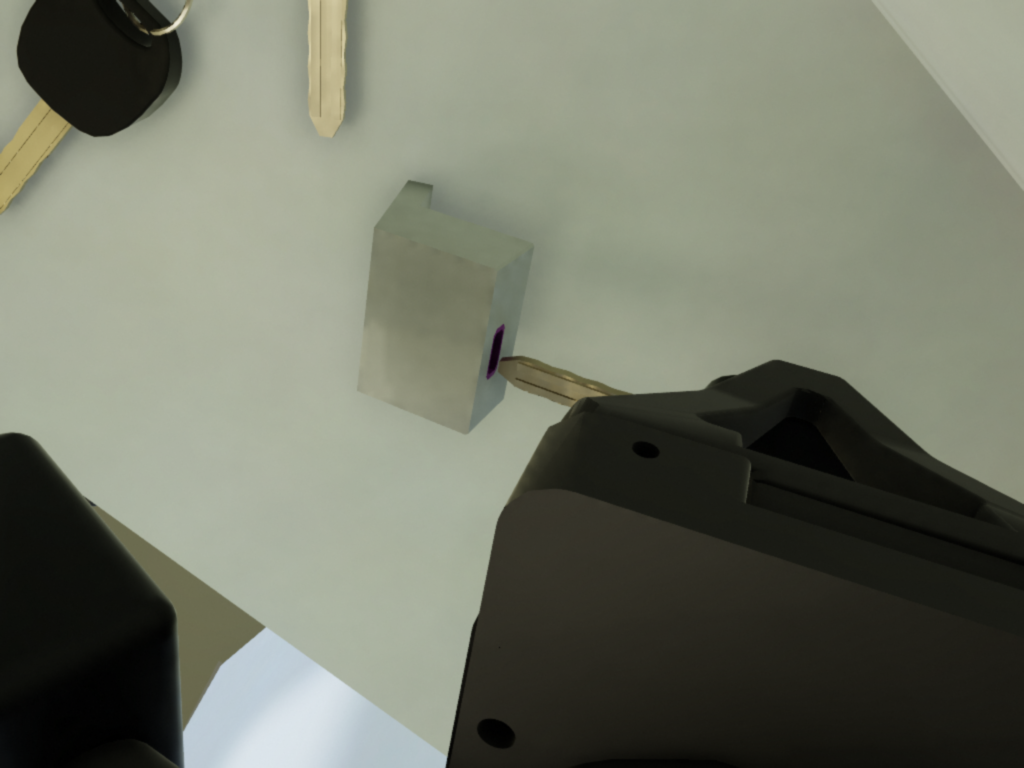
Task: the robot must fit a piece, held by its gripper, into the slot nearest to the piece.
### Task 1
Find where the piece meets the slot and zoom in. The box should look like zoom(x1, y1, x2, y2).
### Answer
zoom(460, 280, 620, 440)
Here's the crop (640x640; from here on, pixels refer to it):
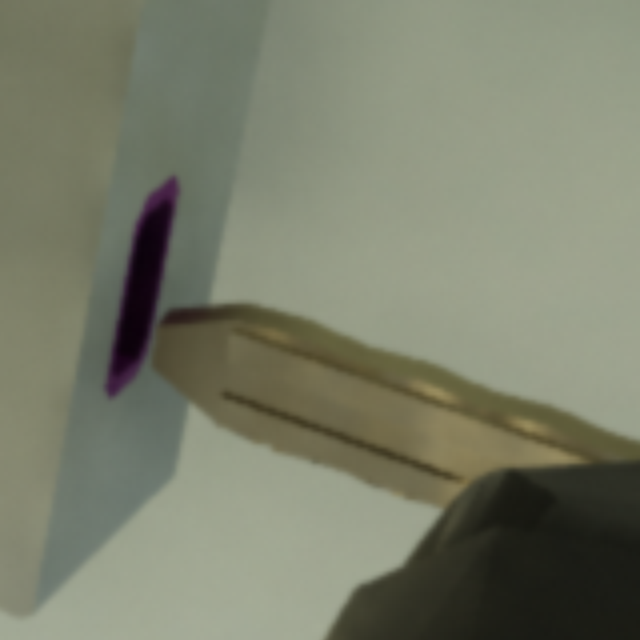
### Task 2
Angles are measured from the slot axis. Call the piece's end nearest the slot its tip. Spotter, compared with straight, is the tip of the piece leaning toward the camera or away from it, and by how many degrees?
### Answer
Toward the camera, 4°
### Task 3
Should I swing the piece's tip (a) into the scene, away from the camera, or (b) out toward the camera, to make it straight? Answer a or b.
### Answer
a
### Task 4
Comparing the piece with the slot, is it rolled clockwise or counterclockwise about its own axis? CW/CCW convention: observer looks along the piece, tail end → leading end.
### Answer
counterclockwise
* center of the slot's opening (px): (142, 288)
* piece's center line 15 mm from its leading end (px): (428, 436)
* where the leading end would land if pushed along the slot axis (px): (138, 330)
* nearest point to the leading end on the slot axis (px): (163, 296)
